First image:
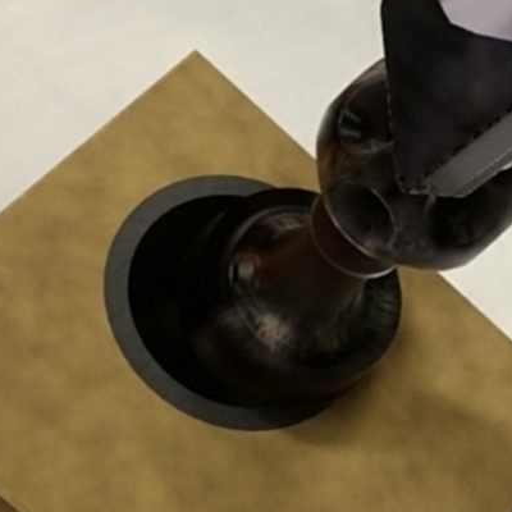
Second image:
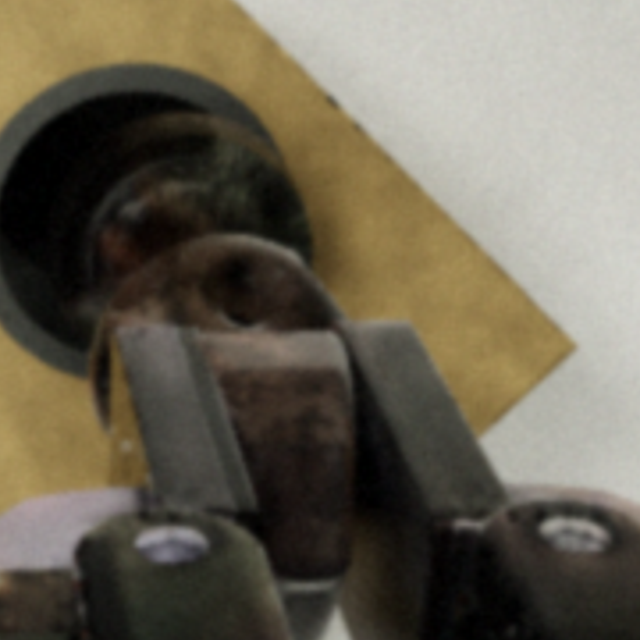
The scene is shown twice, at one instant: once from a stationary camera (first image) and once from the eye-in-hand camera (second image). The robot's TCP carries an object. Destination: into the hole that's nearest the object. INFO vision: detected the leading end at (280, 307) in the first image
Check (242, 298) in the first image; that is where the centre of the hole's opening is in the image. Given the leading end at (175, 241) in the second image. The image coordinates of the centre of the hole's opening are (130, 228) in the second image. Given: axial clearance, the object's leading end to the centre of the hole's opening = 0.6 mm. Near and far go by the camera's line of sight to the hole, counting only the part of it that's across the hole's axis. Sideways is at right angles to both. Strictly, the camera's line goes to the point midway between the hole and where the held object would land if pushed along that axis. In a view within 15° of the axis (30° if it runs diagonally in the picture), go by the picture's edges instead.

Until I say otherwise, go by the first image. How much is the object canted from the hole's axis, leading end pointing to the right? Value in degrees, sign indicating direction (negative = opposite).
0
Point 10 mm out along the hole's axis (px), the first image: (269, 269)
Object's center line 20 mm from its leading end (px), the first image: (340, 249)
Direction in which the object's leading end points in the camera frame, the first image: [-0.52, 0.43, 0.73]
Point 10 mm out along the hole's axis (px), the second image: (139, 249)
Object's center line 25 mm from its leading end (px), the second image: (206, 300)
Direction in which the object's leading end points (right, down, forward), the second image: [-0.02, -0.35, 0.94]
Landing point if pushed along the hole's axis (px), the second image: (174, 239)
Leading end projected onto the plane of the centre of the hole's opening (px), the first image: (278, 309)
